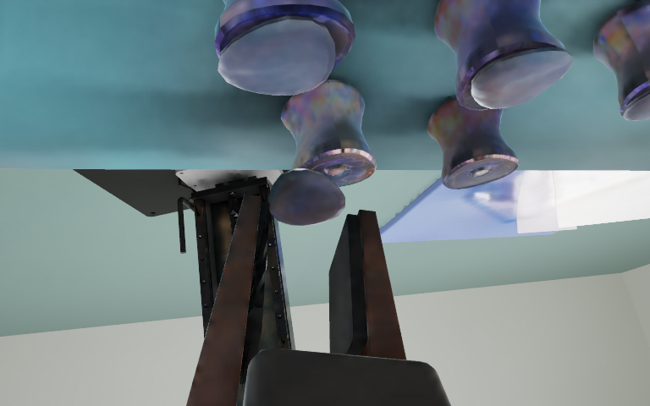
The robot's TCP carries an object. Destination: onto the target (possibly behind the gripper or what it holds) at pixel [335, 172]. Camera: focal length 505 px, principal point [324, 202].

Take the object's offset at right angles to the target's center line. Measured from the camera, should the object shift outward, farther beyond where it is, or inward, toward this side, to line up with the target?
Outward
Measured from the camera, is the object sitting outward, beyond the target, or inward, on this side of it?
Inward
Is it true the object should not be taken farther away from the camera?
No
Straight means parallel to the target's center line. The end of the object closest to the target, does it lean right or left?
It leans right.
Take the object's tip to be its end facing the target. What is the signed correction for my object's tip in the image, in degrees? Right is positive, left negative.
-6°
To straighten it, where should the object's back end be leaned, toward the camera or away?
It should be leaned away from the camera.
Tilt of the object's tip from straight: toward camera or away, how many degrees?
Away, 25°
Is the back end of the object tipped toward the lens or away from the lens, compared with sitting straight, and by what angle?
Toward the lens, 25°
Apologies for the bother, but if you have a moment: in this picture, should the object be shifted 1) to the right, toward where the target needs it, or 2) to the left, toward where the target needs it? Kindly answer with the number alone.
1
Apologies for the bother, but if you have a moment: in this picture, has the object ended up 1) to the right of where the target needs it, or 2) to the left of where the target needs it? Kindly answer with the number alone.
2
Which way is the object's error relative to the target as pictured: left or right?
Left
